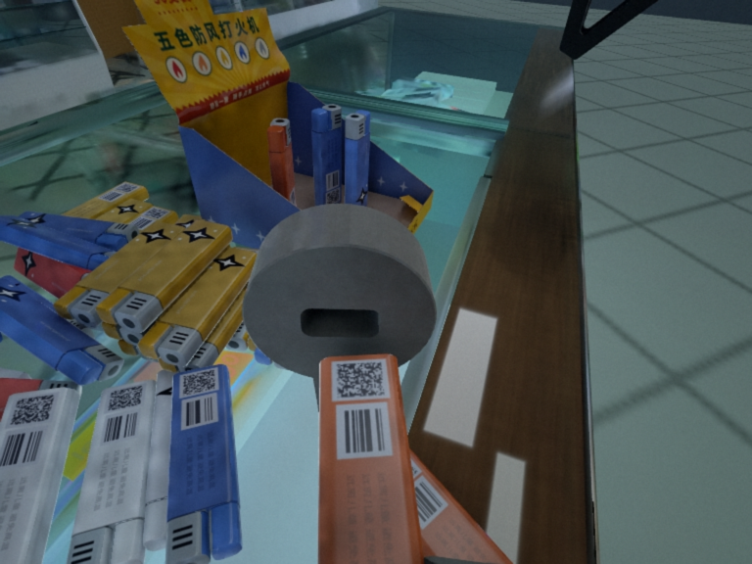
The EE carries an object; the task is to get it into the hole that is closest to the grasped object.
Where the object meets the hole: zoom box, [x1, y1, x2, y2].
[90, 144, 510, 564]
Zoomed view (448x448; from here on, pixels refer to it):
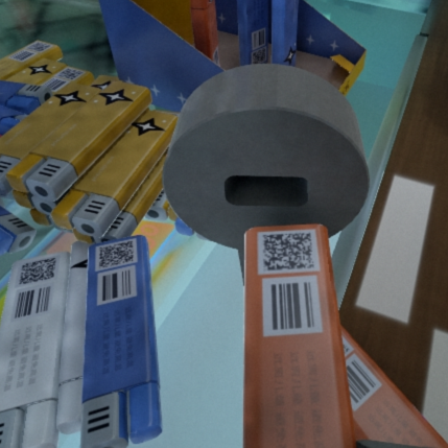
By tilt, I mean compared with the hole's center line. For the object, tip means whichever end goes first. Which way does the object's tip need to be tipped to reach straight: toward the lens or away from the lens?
Away from the lens, by 7°.
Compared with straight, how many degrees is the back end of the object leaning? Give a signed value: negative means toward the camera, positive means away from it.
+7°
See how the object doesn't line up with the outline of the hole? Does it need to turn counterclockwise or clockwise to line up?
clockwise
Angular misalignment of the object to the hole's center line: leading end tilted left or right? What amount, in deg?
Left, 3°
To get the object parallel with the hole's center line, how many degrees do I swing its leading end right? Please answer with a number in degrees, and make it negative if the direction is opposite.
3
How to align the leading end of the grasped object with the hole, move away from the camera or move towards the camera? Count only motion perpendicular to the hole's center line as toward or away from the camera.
Towards
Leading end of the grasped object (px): (286, 235)
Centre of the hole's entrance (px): (267, 191)
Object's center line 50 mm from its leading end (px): (298, 423)
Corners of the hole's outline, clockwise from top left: (223, 175), (311, 177), (307, 206), (225, 205)
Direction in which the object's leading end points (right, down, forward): [-0.08, -0.73, 0.68]
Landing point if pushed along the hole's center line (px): (286, 210)
